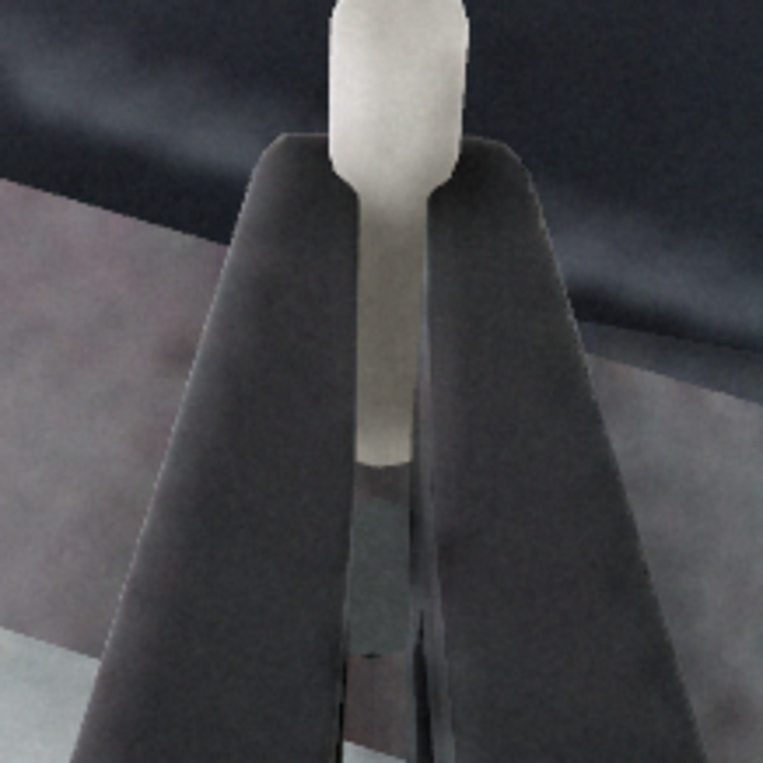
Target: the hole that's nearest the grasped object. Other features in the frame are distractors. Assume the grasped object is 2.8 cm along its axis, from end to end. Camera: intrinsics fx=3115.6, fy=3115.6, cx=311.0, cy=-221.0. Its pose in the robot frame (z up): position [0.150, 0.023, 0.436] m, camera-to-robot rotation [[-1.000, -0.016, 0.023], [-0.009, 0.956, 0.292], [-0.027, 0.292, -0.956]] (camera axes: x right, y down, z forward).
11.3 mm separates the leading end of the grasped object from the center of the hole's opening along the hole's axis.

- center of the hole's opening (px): (373, 576)
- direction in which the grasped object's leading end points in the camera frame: [-0.01, 0.64, 0.77]
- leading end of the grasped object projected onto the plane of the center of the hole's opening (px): (378, 541)
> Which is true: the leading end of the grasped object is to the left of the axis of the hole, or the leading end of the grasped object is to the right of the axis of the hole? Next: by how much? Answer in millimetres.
right, 0.2 mm
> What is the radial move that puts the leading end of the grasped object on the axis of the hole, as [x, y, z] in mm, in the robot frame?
[0.2, 0.9, 1.3]
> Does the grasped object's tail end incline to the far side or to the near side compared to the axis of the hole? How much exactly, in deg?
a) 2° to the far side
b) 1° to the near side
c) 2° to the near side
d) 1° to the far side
a
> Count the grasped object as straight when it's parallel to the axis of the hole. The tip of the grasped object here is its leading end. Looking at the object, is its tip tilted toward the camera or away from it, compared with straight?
toward
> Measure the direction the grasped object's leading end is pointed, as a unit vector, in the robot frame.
[0.01, 0.84, -0.55]
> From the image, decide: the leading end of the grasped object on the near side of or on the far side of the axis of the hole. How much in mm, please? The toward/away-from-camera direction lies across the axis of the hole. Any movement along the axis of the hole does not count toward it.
far side, 1.6 mm
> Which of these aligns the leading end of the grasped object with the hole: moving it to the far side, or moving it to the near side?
near side
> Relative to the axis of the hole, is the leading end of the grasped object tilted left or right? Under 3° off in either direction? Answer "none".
none
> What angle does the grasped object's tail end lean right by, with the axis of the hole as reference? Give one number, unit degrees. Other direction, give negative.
1
